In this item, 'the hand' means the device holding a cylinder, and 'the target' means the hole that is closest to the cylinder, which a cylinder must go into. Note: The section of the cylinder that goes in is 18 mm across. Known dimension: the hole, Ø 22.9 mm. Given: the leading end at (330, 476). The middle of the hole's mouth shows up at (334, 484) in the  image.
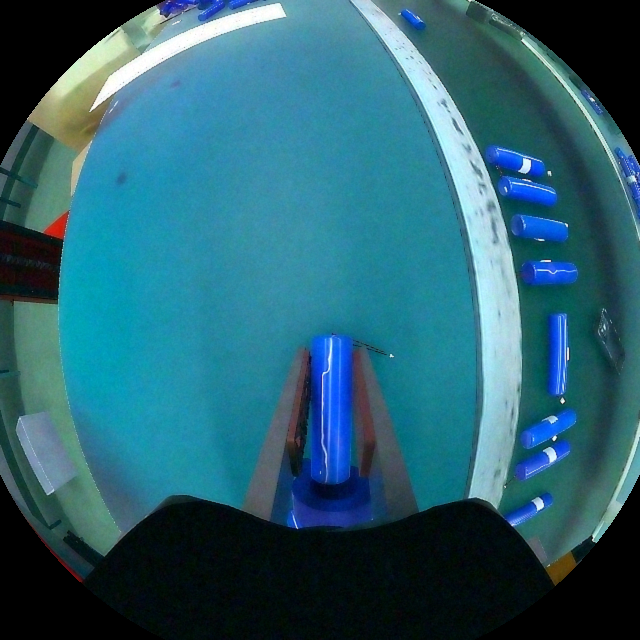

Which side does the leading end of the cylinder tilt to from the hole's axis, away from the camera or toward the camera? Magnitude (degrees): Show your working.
Leading end at (330, 476)
50 mm back along its center line: (332, 374)
If it were straight, that would be at (329, 377)
The difference has a component of 3.5 px away from the camera
At about 0.49 px/mm, that's 3.5 / 0.49 = 7.1 mm
Its rear end leans asin(7.1 / 50) = 8° that way, so its leading end points toward the camera
Answer: toward, 8°
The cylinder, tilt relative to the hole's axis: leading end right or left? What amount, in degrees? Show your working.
Leading end at (330, 476)
50 mm back along its center line: (332, 374)
If it were straight, that would be at (329, 377)
The difference has a component of 2.2 px right
At about 2.33 px/mm, that's 2.2 / 2.33 = 0.9 mm
Its rear end leans asin(0.9 / 50) = 1° that way, so its leading end points left
Answer: left, 1°
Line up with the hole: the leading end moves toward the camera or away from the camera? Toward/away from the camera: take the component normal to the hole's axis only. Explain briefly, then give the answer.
Leading end at (330, 476), hole at (334, 484)
Gap along the axis ≈ 2.6 mm
Pushed straight in, it lands at (330, 480)
Its miss has a component of 3.9 px away from the camera
Scale that way ≈ 1.2 px/mm
Offset = 3.9 / 1.2 = 3.2 mm
Answer: toward
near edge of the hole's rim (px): (334, 500)
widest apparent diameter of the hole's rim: 49 px
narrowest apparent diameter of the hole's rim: 28 px
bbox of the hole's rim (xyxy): [309, 471, 359, 500]
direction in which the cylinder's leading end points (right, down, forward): [-0.01, 0.99, -0.16]
